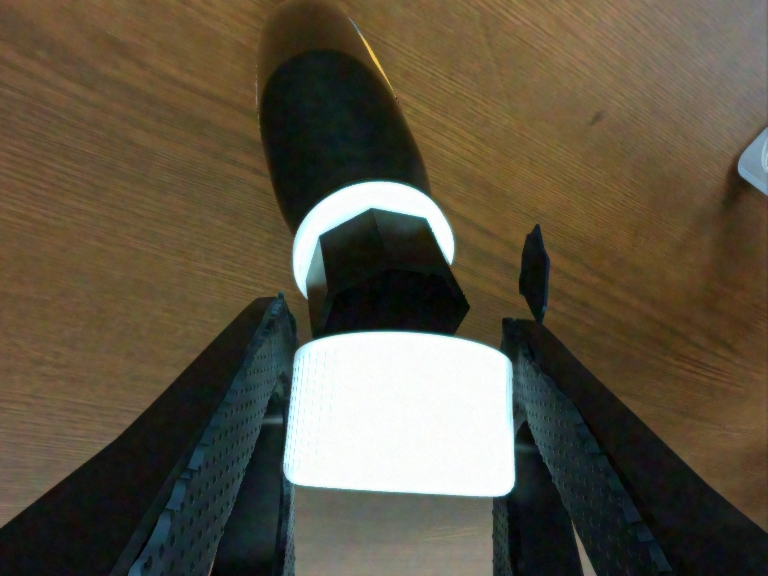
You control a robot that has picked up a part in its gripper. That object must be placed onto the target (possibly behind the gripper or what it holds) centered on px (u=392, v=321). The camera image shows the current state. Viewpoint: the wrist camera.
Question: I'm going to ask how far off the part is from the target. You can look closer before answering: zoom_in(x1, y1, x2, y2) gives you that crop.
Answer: zoom_in(220, 196, 600, 576)
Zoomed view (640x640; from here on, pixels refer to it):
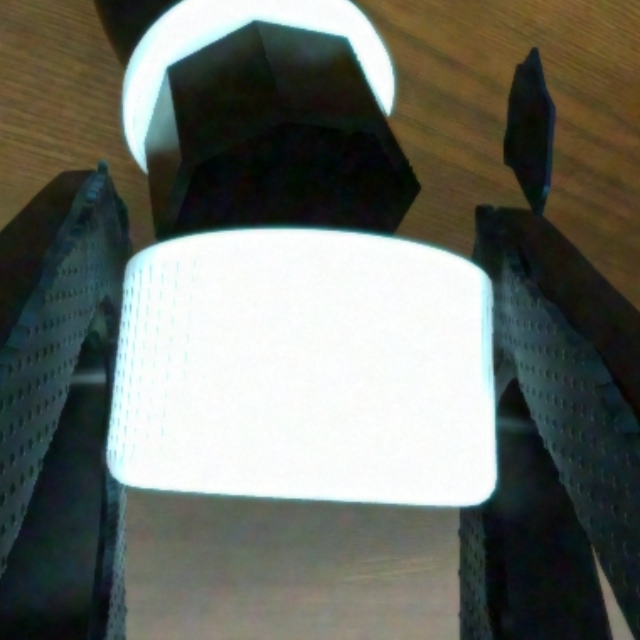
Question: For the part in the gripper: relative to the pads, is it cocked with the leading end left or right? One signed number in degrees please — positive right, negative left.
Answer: 2
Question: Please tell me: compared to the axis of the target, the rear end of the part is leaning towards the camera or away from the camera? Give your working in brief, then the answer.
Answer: If it were straight, the part would be seen about 53° from end-on
It's seen about 75° from end-on
Its rear end leans 75 - 53 = 22° away from the camera, so its leading end points towards the camera
=> Away
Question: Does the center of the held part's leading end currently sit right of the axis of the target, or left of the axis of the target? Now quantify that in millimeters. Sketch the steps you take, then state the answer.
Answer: Leading end at [306, 285], target at [290, 212]
Gap along the axis ≈ 8.6 mm
Pushed straight on, it lands at [286, 212]
Its miss has a component of 4.0 px left
Scale that way ≈ 10.75 px/mm
Offset = 4.0 / 10.75 = 0.4 mm
=> Left, 0.4 mm
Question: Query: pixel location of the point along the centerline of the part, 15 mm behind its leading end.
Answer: [299, 473]
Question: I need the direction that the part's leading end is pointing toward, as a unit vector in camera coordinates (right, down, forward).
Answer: [0.05, -0.92, 0.40]
